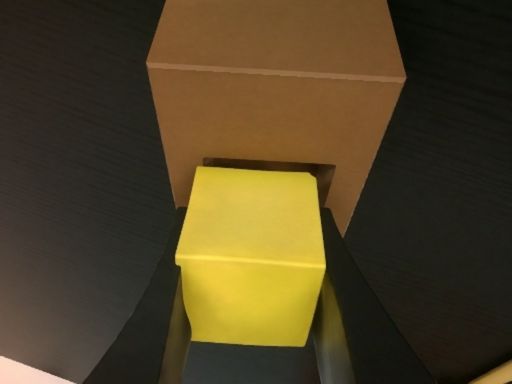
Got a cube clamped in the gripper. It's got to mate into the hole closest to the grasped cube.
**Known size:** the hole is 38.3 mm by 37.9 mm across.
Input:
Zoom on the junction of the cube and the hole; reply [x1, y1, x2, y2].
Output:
[100, 110, 370, 380]
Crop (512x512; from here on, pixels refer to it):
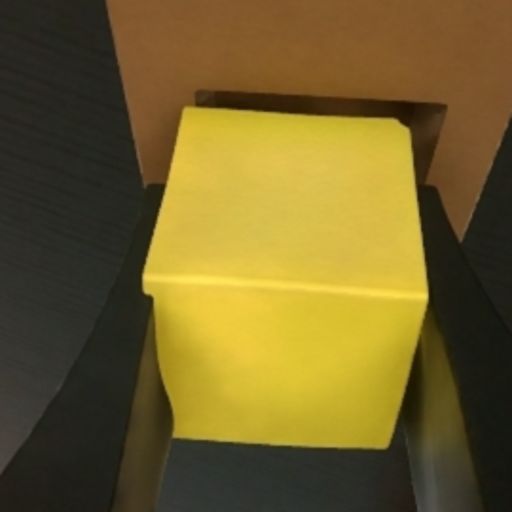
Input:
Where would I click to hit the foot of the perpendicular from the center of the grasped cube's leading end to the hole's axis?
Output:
(312, 194)
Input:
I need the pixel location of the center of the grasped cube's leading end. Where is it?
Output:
(289, 194)
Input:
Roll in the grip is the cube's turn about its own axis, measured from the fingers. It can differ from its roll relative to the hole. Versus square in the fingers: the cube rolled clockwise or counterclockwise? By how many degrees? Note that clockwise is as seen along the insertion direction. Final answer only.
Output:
0.3° clockwise
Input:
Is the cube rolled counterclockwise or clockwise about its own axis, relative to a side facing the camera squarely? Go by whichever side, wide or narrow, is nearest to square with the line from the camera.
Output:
Clockwise
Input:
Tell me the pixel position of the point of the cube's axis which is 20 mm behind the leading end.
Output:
(286, 286)
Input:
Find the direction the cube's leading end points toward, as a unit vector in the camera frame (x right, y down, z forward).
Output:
[0.01, -0.63, 0.78]
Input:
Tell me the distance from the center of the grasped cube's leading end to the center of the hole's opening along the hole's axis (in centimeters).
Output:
0.5
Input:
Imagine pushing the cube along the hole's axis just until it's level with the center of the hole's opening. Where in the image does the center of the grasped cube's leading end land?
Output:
(291, 170)
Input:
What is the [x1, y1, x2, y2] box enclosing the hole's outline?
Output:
[191, 88, 448, 235]
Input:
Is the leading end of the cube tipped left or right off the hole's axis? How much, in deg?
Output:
1.4° left
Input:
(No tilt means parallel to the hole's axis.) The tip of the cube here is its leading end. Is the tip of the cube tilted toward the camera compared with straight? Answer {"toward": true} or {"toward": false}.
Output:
{"toward": false}
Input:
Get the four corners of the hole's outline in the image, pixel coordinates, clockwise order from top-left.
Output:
(191, 88), (448, 103), (410, 235), (205, 223)
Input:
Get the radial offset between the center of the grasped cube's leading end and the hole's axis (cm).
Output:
0.4
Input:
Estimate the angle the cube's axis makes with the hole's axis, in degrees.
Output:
14.6
